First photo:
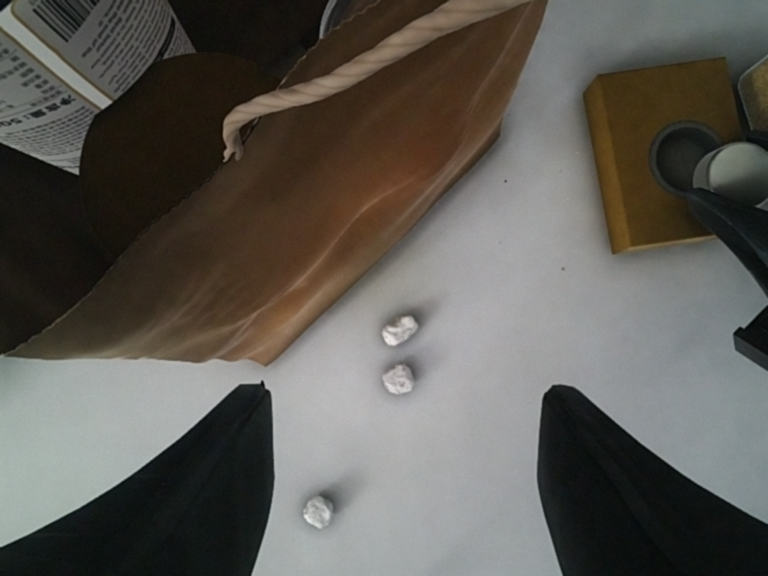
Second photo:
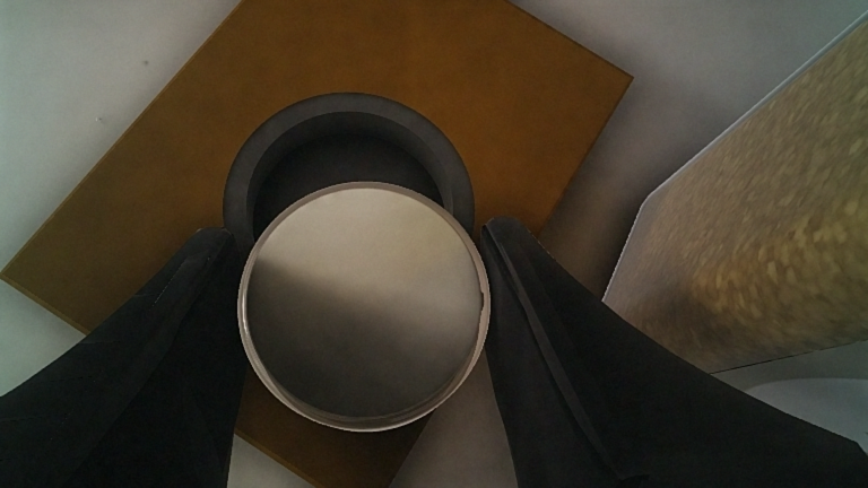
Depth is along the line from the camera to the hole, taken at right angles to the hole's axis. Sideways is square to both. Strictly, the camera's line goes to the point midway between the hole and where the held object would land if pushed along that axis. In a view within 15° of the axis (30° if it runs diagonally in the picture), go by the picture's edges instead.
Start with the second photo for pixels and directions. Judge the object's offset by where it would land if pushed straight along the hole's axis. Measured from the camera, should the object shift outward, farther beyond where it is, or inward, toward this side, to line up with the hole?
Outward
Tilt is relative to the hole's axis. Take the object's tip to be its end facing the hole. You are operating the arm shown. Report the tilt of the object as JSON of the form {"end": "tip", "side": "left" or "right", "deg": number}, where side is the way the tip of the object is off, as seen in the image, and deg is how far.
{"end": "tip", "side": "right", "deg": 4}
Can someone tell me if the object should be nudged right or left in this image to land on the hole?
It should be nudged left.
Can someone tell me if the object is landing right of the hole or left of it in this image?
It's landing right of it.
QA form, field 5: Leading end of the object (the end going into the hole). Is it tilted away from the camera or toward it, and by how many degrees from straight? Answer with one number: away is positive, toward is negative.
2°
